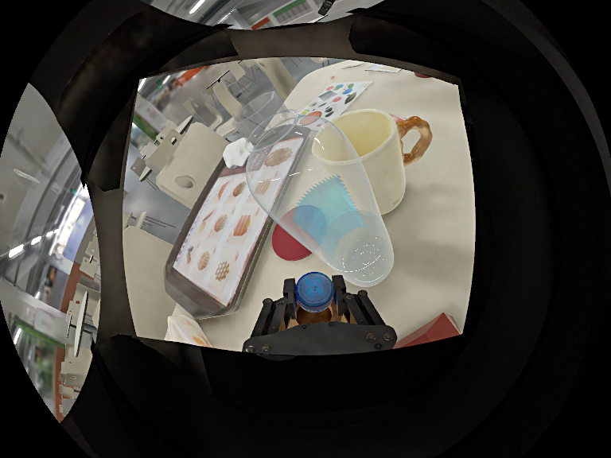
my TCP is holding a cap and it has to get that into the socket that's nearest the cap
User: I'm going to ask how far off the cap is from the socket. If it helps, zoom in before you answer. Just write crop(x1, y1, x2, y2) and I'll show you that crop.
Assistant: crop(260, 260, 360, 360)
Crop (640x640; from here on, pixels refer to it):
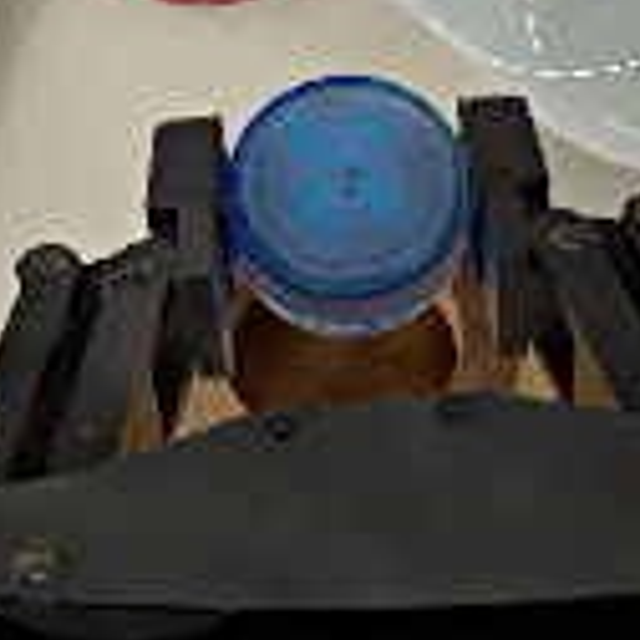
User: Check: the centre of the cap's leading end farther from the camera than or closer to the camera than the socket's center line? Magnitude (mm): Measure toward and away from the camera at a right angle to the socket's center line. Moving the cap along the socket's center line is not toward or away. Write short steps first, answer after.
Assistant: Leading end at (348, 226), socket at (340, 335)
Gap along the axis ≈ 6.9 mm
Pushed straight in, it lands at (350, 248)
Its miss has a component of 85.3 px farther from the camera
Scale that way ≈ 6.55 px/mm
Offset = 85.3 / 6.55 = 13.0 mm
Final answer: Farther, 13.0 mm
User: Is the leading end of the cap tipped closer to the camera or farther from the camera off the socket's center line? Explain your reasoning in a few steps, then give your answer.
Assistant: If it were straight, the cap would be seen about 27° from end-on
It's seen about 21° from end-on
Its back end leans 27 - 21 = 6° closer to the camera, so its leading end points farther from the camera
Final answer: Farther
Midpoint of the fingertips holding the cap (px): (343, 143)
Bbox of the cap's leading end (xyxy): [232, 122, 465, 337]
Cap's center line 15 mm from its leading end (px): (347, 185)
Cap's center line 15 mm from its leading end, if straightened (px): (345, 173)
